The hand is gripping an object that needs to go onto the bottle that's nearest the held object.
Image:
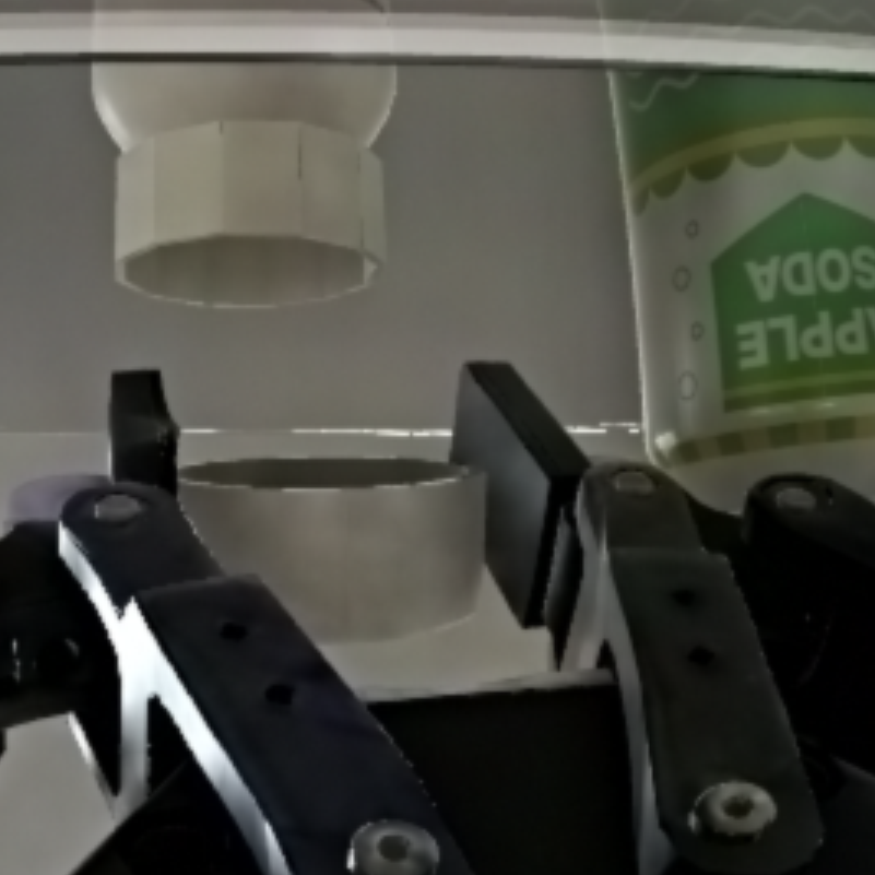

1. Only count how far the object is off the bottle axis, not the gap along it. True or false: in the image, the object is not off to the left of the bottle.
True
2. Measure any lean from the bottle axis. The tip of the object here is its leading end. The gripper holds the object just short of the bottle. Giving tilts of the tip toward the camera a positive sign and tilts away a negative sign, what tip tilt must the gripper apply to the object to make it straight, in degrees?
-12°
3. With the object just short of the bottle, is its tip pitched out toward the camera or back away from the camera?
Out toward the camera
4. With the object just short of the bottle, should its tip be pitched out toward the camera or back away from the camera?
Back away from the camera
